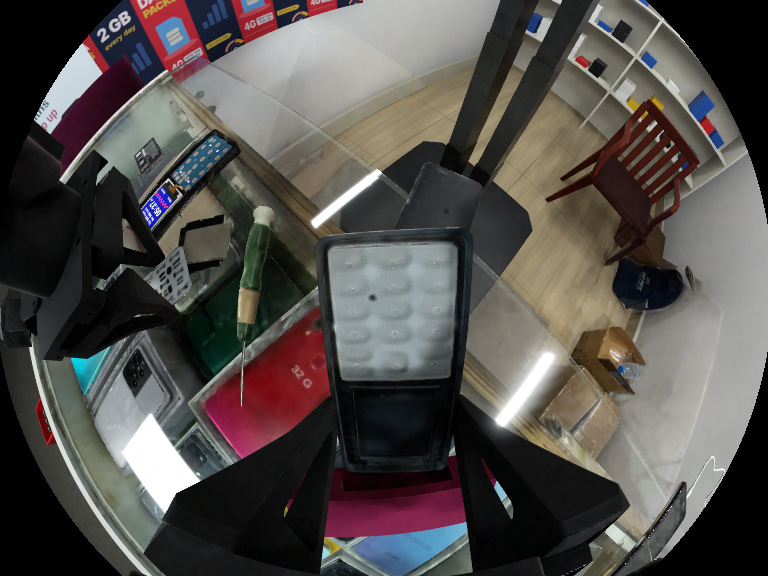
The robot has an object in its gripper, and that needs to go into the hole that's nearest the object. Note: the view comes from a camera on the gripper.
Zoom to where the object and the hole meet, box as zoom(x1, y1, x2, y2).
zoom(220, 150, 580, 510)
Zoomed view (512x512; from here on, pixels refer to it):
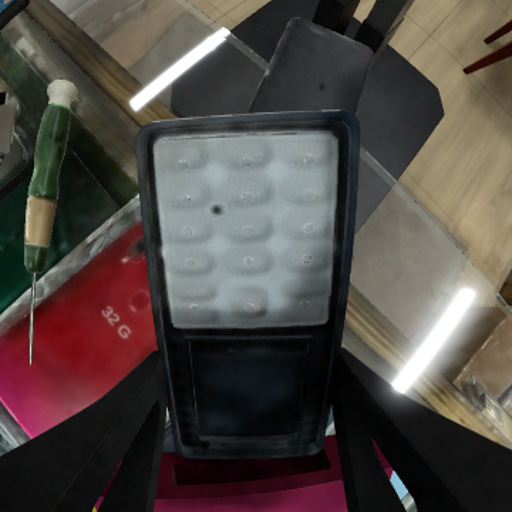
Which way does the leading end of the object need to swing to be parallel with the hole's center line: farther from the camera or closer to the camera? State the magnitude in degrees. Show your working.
Leading end at (248, 454)
50 mm back along its center line: (247, 350)
If it were straight, that would be at (243, 338)
The difference has a component of 10.4 px closer to the camera
At about 1.81 px/mm, that's 10.4 / 1.81 = 5.7 mm
Its back end leans asin(5.7 / 50) = 7° that way, so its leading end points farther from the camera
Answer: 7° closer
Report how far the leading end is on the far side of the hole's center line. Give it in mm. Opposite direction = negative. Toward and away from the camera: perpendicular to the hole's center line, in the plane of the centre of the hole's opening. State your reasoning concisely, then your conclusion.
Leading end at (248, 454), hole at (251, 469)
Gap along the axis ≈ 5.0 mm
Pushed straight in, it lands at (248, 462)
Its miss has a component of 7.2 px farther from the camera
Scale that way ≈ 1.98 px/mm
Offset = 7.2 / 1.98 = 3.6 mm
Answer: +3.6
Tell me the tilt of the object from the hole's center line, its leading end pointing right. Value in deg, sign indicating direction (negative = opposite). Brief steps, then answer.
Leading end at (248, 454)
50 mm back along its center line: (247, 350)
If it were straight, that would be at (243, 338)
The difference has a component of 3.1 px right
At about 3.56 px/mm, that's 3.1 / 3.56 = 0.9 mm
Its back end leans asin(0.9 / 50) = 1° that way, so its leading end points left
Answer: -1
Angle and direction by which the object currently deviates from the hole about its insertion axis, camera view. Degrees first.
6° clockwise
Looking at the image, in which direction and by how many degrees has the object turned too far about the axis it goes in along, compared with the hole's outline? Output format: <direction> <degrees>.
clockwise 6
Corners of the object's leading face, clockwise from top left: (181, 447), (315, 444), (317, 456), (179, 458)
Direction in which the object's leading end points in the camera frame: [0.03, 0.96, 0.27]
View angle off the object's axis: 35°
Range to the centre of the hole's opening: 14.6 cm
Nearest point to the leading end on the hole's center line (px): (250, 461)
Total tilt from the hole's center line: 7°
